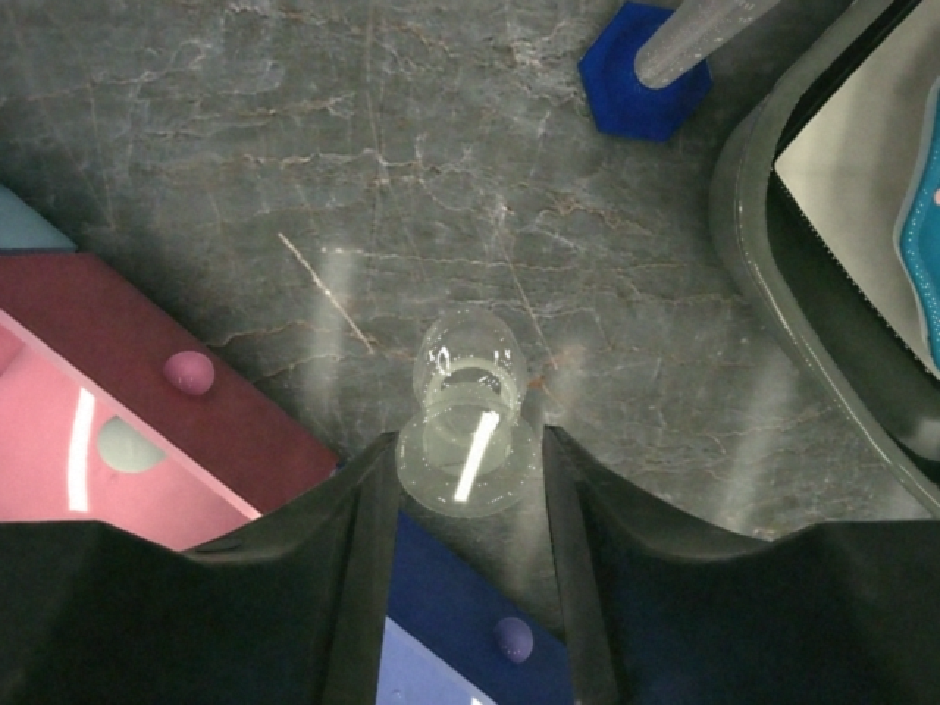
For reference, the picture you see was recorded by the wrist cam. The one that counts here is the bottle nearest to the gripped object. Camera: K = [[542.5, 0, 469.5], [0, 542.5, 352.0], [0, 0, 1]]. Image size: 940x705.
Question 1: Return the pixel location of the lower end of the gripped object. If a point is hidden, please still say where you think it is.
(467, 414)
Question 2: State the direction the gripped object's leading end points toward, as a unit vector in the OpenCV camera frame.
[-0.01, -0.45, 0.89]
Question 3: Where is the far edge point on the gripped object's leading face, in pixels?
(468, 444)
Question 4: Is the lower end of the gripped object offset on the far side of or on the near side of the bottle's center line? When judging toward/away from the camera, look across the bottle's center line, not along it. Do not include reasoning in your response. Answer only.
Near side
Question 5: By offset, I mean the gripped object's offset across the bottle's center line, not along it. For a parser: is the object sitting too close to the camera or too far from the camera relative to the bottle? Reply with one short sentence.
It is too close to the camera.
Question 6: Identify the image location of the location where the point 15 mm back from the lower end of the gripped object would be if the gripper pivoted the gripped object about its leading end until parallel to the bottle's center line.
(467, 431)
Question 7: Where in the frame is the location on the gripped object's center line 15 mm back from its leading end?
(467, 444)
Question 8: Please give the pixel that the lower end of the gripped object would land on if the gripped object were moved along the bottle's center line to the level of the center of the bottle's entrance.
(466, 394)
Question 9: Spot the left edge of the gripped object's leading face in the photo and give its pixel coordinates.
(429, 415)
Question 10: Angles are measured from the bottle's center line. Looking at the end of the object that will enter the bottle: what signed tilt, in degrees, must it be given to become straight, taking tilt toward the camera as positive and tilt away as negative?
-15°
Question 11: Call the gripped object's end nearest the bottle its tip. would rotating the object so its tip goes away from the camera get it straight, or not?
yes
